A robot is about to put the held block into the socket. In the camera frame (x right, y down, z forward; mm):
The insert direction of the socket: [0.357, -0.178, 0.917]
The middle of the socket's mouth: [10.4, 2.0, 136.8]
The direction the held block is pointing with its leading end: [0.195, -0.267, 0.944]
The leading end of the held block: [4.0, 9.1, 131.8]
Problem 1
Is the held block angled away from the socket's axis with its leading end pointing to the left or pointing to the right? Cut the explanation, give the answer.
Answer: left

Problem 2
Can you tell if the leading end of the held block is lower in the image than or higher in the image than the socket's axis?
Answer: lower

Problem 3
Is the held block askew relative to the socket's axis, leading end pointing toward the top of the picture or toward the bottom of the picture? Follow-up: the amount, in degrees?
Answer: up, 4.7°

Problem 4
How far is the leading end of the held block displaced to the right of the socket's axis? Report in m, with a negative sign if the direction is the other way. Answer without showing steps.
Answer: -0.0037
